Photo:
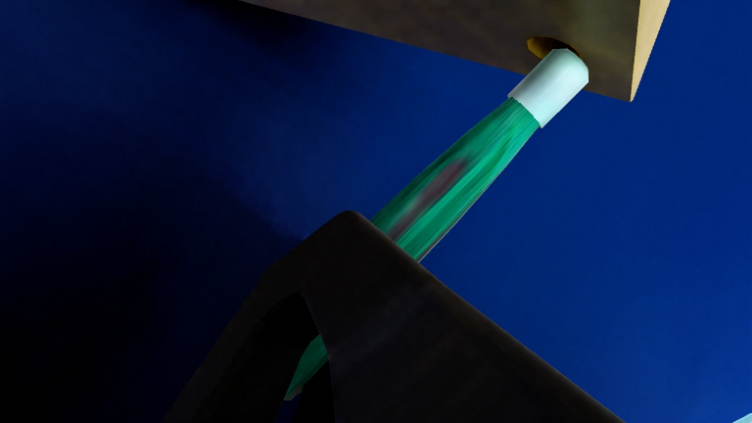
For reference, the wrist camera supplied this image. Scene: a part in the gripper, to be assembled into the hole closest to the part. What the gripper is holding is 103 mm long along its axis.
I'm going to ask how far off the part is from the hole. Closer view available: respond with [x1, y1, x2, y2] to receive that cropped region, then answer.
[382, 0, 752, 370]
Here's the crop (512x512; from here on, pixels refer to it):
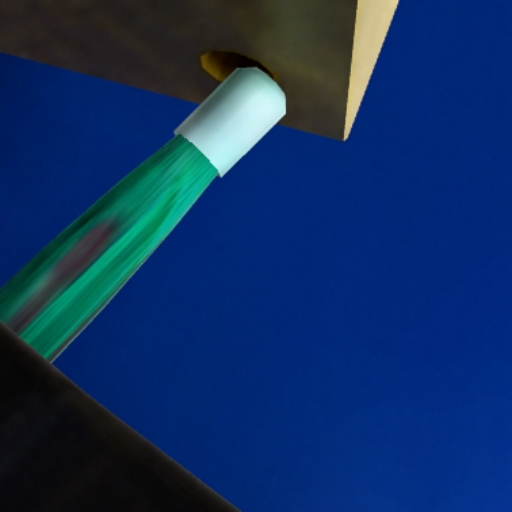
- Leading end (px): (270, 81)
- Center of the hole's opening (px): (237, 70)
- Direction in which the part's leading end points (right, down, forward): [0.70, -0.70, -0.10]
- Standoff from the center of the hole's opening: 1.9 mm
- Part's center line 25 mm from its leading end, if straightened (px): (160, 363)
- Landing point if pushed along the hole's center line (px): (278, 60)
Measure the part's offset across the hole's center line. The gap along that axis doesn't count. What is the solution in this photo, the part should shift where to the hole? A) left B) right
A
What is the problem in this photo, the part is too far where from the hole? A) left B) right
B
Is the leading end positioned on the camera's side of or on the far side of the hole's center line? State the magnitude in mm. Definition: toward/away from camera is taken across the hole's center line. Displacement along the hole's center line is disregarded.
Camera's side, 4.4 mm
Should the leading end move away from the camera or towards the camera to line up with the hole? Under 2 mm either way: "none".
Away
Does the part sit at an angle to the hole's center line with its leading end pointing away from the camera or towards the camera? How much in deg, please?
Towards, 10 degrees
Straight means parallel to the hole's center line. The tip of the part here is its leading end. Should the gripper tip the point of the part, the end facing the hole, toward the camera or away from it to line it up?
Away from it
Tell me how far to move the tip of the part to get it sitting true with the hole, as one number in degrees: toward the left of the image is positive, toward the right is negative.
24°
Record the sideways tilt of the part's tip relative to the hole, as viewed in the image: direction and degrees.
Right, 24°
